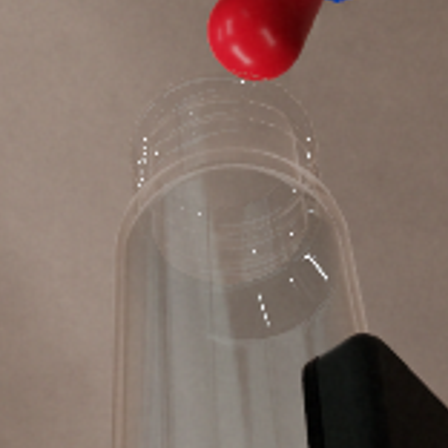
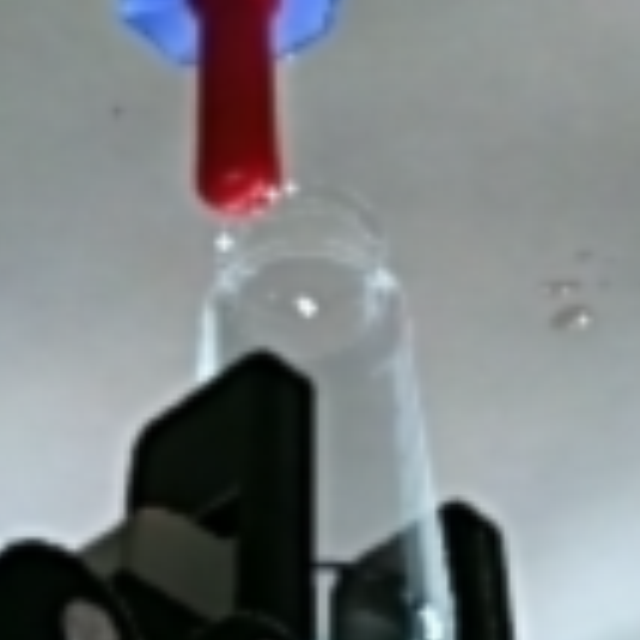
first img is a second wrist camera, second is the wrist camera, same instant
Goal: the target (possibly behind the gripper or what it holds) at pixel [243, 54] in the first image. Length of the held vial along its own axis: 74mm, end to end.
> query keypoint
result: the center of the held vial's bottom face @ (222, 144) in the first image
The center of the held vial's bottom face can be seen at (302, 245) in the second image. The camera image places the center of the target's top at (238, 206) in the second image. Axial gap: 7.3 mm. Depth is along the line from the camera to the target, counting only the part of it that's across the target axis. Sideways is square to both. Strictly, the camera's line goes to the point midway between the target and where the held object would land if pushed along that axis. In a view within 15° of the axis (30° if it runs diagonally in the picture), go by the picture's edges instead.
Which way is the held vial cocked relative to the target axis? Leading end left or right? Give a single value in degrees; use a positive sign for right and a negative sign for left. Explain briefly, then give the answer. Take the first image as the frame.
Leading end at (222, 144)
30 mm back along its center line: (238, 328)
If it were straight, that would be at (134, 314)
The difference has a component of 98.8 px right
At about 9.6 px/mm, that's 98.8 / 9.6 = 10.3 mm
Its rear end leans asin(10.3 / 30) = 20° that way, so its leading end points left
Final answer: -20

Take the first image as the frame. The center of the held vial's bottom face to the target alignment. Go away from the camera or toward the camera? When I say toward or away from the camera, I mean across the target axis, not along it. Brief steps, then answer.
The first image: leading end at (222, 144), target at (243, 54)
The second image: leading end at (302, 245), target at (238, 206)
Let g be the gap along the axis, d the offset away from the first image's camera, and s the offset to the right in the first image
s ≈ 3.0 mm
In the first image it looks 11.0 mm out along the axis: 0.62 g + 0.79 d - 0.01 s = 11.0
In the second image it looks 8.8 mm across the axis (right is positive): 0.96 d + 0.29 s = 8.8
Solving: g = 7.3 mm, d = 8.3 mm
Final answer: toward
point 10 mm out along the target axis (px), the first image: (218, 99)
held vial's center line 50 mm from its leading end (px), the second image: (313, 494)
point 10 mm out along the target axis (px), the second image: (239, 264)
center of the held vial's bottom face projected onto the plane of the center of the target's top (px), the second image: (299, 203)
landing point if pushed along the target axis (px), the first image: (239, 111)
